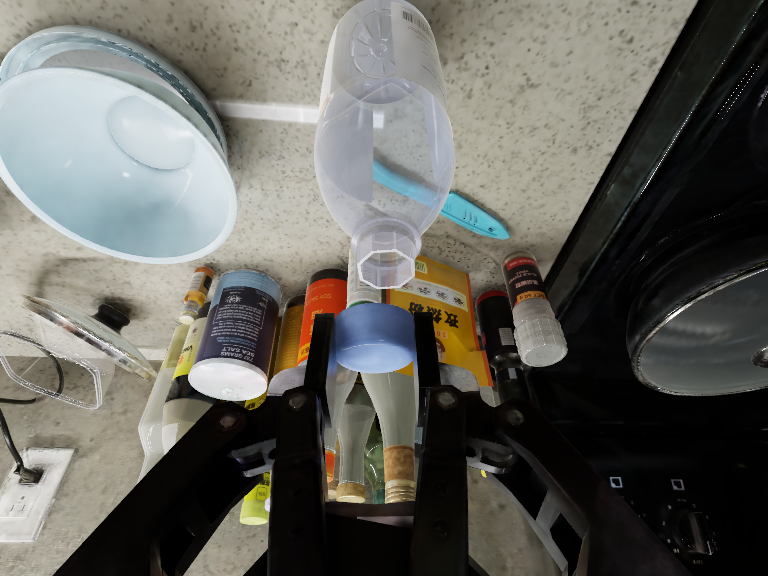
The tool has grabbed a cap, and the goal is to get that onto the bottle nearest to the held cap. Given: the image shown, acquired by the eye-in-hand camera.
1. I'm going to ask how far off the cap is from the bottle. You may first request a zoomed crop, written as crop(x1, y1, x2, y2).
crop(270, 200, 450, 380)
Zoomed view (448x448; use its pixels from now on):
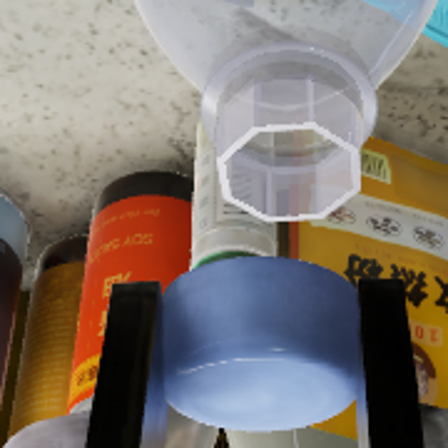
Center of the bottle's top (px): (289, 174)
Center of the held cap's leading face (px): (260, 307)
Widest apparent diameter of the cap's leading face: 201 px
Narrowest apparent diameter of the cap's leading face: 97 px
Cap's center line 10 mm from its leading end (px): (260, 364)
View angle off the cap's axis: 61°
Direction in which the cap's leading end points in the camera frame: [-0.01, -0.84, 0.55]
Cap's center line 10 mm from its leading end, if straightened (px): (260, 360)
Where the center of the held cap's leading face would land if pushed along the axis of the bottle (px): (260, 174)
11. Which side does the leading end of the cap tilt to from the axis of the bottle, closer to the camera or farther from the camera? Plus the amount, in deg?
8° closer
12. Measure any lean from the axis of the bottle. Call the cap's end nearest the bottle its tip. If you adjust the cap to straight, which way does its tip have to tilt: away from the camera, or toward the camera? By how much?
Away from the camera, 8 degrees
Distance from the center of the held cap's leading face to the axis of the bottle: 5 mm
